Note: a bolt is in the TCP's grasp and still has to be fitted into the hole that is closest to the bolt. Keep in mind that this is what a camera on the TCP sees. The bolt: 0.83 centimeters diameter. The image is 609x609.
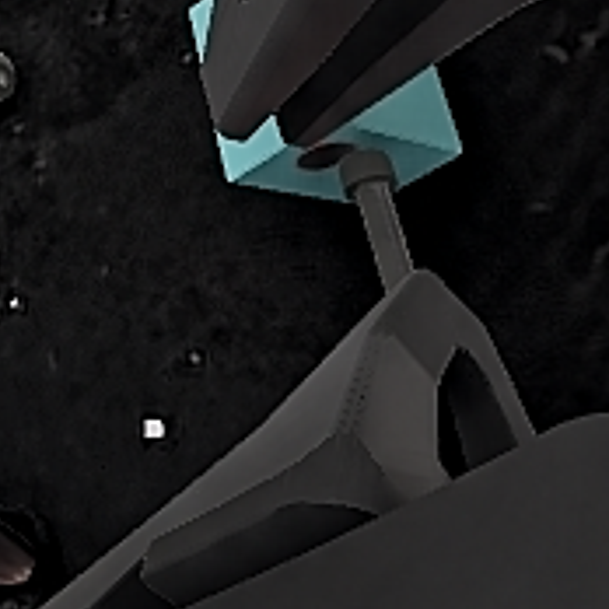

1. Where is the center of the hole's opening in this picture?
(326, 156)
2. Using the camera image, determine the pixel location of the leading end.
(362, 160)
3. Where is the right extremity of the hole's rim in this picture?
(355, 148)
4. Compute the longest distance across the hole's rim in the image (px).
60
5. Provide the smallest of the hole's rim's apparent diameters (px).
23
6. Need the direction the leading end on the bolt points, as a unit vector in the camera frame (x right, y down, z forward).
[-0.24, -0.82, 0.51]
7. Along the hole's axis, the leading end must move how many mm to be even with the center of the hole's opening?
2 mm
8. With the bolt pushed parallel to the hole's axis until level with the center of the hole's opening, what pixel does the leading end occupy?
(358, 146)
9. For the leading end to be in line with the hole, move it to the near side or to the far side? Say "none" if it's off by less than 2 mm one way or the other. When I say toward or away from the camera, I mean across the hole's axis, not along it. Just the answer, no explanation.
none
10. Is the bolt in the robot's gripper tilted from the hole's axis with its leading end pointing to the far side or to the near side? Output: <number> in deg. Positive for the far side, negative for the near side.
8.2
